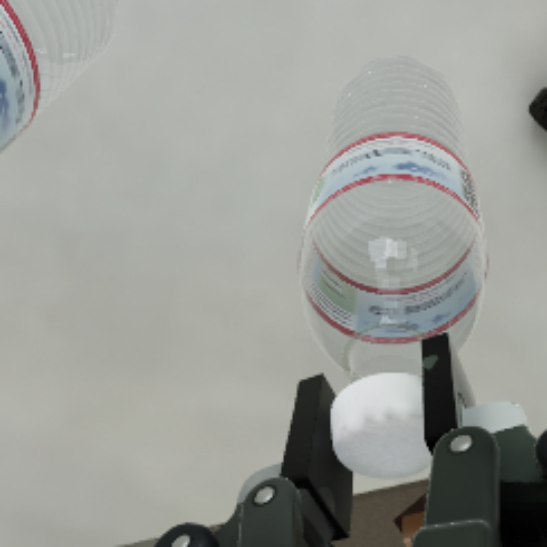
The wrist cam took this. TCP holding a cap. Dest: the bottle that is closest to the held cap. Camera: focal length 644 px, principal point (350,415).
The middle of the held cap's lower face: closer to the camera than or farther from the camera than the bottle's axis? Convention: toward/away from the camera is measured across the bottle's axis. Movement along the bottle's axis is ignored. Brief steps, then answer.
Leading end at (388,411), bottle at (389,385)
Gap along the axis ≈ 19.3 mm
Pushed straight on, it lands at (388,360)
Its miss has a component of 25.6 px closer to the camera
Scale that way ≈ 2.77 px/mm
Offset = 25.6 / 2.77 = 9.2 mm
So: Closer
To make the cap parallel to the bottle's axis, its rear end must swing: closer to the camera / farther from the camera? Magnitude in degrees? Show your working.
If it were straight, the cap would be seen about 45° from end-on
It's seen about 50° from end-on
Its rear end leans 50 - 45 = 5° farther from the camera, so its leading end points closer to the camera
So: Closer, 5 degrees
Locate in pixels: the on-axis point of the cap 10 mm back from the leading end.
(391,443)
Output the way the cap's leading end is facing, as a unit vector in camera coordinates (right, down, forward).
[-0.03, -0.77, 0.64]
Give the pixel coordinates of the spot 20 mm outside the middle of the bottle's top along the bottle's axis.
(389,438)
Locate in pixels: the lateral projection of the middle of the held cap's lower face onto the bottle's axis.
(389,436)
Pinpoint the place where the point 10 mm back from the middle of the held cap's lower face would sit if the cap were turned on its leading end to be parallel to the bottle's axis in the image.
(388,441)
